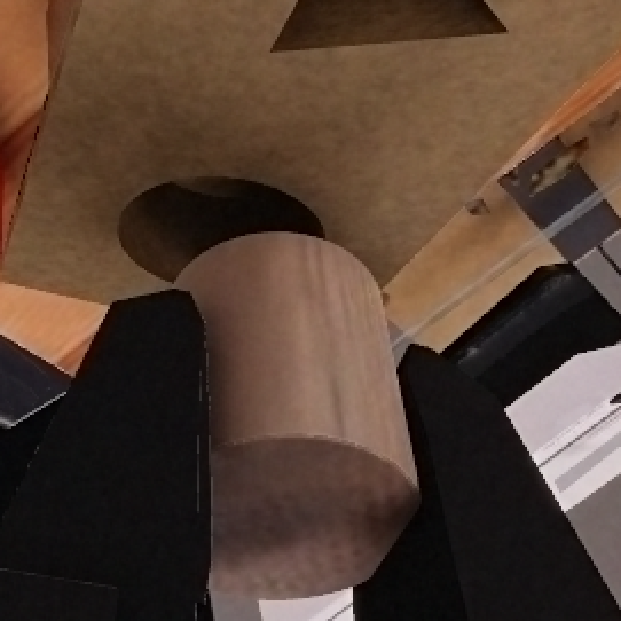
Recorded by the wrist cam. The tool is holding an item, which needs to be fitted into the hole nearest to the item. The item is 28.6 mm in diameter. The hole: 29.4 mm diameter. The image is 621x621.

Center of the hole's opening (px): (221, 240)
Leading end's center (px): (274, 313)
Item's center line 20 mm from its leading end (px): (280, 442)
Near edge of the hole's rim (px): (222, 177)
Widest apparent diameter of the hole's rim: 208 px
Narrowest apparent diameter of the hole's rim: 115 px
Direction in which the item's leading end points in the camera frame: [-0.02, -0.53, 0.85]
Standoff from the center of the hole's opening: 11.3 mm
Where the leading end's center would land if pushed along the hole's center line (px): (276, 241)
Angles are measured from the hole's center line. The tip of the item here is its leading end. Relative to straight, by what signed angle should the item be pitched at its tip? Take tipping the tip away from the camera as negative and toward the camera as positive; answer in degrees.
+16°
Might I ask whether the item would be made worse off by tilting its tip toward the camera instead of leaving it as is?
No
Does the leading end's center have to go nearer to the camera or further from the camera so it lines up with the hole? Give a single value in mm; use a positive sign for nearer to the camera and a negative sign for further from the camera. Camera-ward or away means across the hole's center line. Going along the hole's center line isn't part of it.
-0.6
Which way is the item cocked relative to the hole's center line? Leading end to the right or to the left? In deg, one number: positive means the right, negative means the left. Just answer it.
-3
